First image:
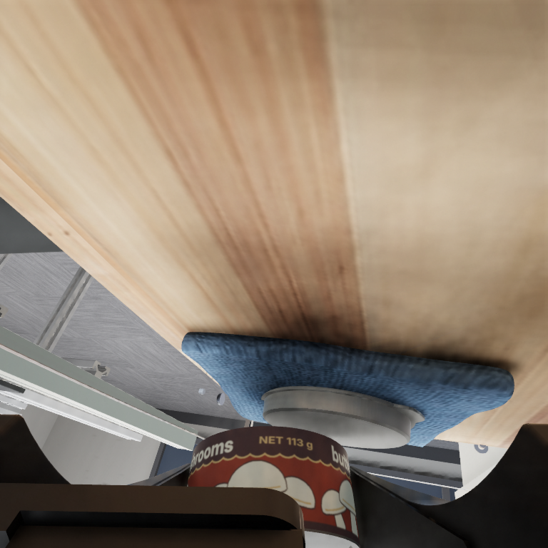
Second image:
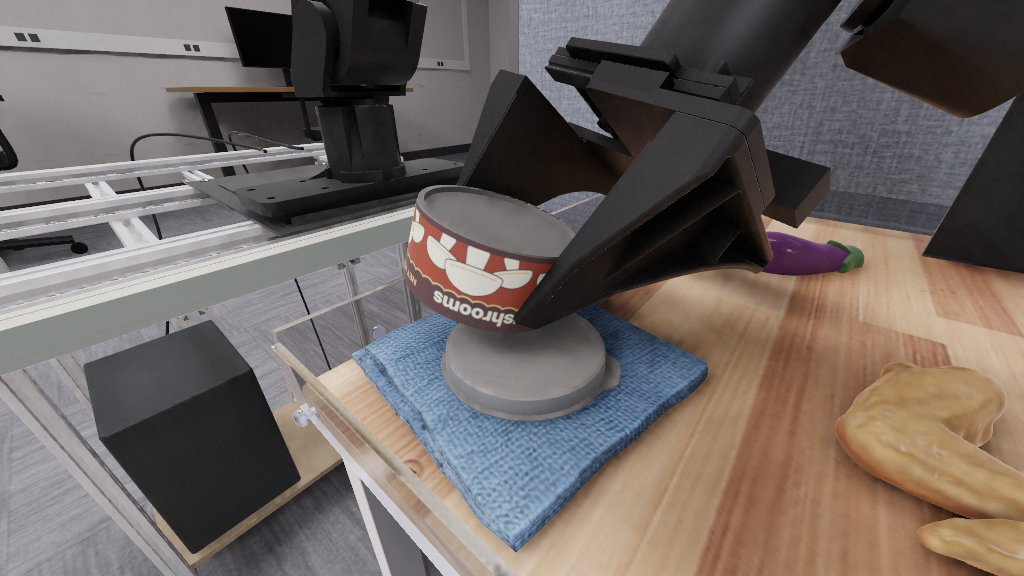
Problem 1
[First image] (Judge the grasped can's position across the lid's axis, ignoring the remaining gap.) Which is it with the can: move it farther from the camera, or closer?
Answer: Move it closer to the camera, 3 mm.
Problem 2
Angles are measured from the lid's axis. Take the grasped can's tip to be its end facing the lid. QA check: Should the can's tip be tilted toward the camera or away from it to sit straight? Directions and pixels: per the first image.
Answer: The tip should be tilted 13.9° toward the camera.
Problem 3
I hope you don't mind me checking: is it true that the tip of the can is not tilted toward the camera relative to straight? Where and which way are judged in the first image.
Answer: Yes
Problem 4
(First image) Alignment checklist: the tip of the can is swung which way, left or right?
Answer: left
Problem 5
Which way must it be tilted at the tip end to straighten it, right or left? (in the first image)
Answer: right
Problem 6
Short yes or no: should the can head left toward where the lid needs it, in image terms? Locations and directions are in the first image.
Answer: No
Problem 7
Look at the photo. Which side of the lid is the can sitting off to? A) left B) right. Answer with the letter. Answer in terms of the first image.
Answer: A
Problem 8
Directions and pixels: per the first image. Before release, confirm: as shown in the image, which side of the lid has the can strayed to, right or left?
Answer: Left
